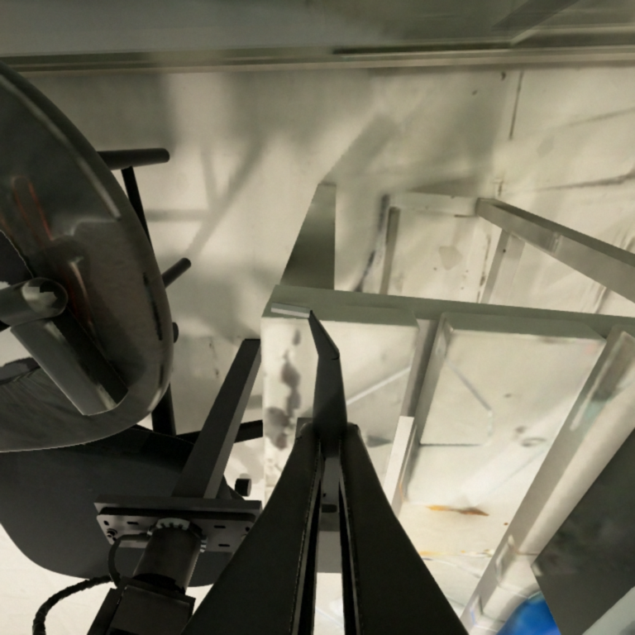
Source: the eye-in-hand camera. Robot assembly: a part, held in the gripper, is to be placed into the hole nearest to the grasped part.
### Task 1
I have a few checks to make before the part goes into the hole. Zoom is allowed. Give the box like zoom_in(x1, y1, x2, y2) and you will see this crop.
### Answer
zoom_in(250, 400, 380, 530)
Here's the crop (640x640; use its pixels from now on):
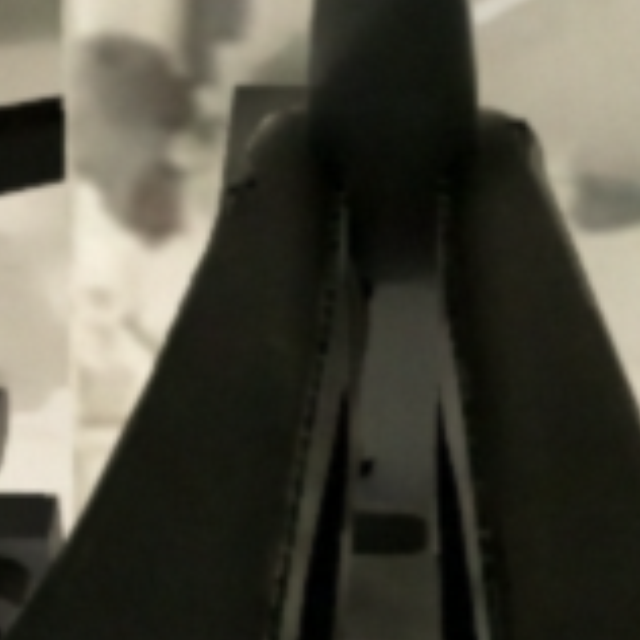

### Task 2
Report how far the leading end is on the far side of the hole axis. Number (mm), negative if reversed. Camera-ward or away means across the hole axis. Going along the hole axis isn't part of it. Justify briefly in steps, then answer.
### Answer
Leading end at [396, 489], hole at [367, 532]
Gap along the axis ≈ 2.8 mm
Pushed straight in, it lands at [397, 511]
Its miss has a component of 21.5 px to the far side
Scale that way ≈ 12.05 px/mm
Offset = 21.5 / 12.05 = 1.8 mm
Final answer: 1.8

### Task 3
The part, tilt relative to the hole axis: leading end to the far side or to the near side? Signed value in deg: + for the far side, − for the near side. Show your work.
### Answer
If it were straight, the part would be seen about 34° from end-on
It's seen about 17° from end-on
Its tail end leans 34 - 17 = 17° to the near side, so its leading end points to the far side
Final answer: 17
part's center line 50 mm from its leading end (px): [389, 197]
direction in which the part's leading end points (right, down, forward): [0.04, 0.71, 0.70]
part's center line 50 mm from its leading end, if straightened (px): [393, 2]
